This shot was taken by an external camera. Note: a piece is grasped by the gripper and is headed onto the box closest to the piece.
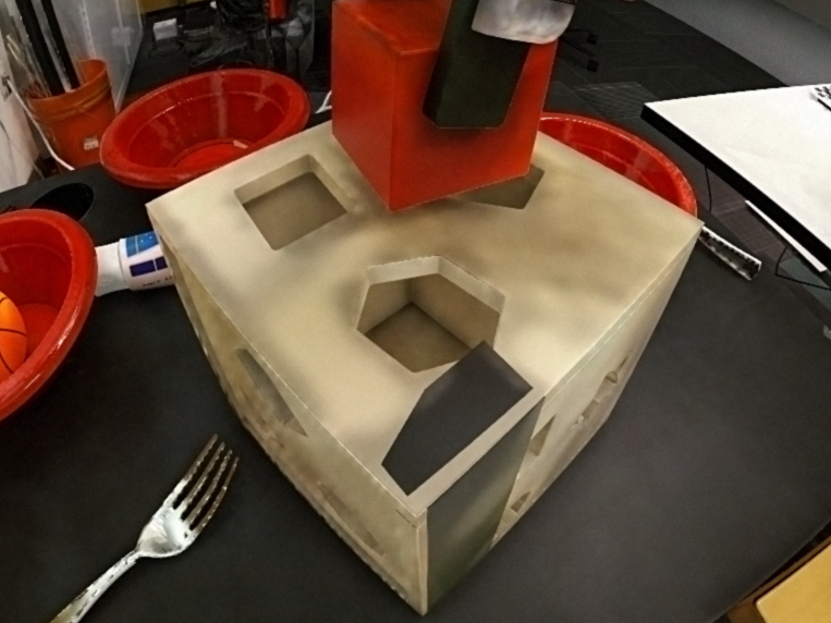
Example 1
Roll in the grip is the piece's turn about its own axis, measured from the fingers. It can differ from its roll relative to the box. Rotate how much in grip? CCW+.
-1.5°
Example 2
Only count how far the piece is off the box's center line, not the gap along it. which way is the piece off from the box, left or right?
left
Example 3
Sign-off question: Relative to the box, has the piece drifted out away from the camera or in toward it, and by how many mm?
Out away from the camera, 10.0 mm
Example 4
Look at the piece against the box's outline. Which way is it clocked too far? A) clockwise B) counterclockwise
A
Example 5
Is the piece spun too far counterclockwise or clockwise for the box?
Clockwise
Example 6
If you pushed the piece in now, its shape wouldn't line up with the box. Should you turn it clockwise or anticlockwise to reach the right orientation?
Turn it anticlockwise.
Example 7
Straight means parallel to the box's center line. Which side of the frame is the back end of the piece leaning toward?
Right
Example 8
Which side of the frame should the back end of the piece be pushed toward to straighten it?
Left
